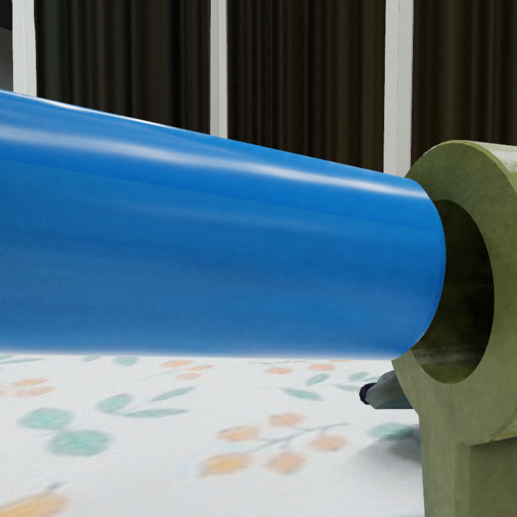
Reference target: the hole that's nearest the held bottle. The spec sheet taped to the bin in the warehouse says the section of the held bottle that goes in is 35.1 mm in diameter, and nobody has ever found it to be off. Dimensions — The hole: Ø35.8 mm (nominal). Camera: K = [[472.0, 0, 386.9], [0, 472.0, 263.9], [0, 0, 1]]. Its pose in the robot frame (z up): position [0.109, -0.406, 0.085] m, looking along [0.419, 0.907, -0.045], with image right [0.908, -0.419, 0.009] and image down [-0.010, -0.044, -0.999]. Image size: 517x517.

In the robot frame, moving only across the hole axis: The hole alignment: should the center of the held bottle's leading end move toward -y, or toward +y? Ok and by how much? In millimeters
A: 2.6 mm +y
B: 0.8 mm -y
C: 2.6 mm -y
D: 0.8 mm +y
C
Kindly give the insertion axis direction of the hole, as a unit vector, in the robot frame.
[1.00, 0.00, 0.00]
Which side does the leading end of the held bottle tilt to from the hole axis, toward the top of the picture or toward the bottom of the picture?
Down
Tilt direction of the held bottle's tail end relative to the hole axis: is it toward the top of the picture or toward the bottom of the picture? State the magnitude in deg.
6.7° up
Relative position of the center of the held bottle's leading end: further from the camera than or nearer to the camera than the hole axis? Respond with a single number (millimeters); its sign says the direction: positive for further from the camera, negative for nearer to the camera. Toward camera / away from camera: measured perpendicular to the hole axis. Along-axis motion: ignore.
2.3
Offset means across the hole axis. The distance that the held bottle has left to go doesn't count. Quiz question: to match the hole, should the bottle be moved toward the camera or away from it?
Toward it
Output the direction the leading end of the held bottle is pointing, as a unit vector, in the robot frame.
[0.99, 0.03, -0.12]
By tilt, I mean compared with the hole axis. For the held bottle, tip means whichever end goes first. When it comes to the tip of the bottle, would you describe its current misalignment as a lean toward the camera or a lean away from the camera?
Away
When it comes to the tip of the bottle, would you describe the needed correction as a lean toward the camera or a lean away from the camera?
Toward
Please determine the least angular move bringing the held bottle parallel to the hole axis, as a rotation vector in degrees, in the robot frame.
[0, -7, -2]
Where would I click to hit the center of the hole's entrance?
(437, 290)
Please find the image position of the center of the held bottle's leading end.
(400, 269)
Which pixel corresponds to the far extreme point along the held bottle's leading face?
(365, 272)
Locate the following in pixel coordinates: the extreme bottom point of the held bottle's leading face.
(394, 355)
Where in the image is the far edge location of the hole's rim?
(397, 290)
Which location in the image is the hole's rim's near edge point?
(494, 291)
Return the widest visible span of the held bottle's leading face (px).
171
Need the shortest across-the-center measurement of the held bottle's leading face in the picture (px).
83
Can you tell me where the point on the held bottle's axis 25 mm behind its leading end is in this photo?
(273, 254)
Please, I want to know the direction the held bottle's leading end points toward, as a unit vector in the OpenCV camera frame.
[0.89, 0.11, 0.45]
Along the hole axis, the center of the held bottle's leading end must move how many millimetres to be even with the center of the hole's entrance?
6.8 mm
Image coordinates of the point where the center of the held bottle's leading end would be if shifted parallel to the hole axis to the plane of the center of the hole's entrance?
(431, 269)
